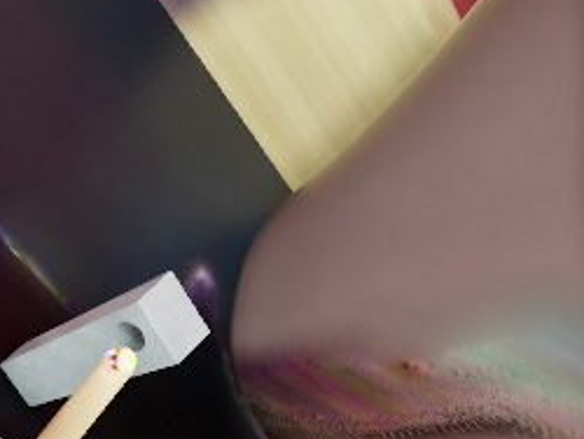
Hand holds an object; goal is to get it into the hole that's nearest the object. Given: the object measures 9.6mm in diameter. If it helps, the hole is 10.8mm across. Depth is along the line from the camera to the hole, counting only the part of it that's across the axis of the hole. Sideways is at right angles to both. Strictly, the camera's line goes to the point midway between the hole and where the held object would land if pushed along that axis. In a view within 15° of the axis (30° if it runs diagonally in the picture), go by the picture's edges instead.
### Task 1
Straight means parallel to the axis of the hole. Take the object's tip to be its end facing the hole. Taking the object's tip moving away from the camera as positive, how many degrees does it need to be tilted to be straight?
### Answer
-11°
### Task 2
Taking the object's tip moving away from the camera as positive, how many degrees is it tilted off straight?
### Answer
11°
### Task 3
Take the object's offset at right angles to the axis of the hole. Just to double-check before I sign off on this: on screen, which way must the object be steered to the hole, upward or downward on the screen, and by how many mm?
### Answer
Upward, 3.2 mm
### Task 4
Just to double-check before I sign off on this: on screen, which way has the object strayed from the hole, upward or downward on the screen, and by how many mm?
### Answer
Downward, 3.2 mm
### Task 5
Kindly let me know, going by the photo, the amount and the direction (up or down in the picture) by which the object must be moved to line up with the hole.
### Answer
Up, 3.2 mm
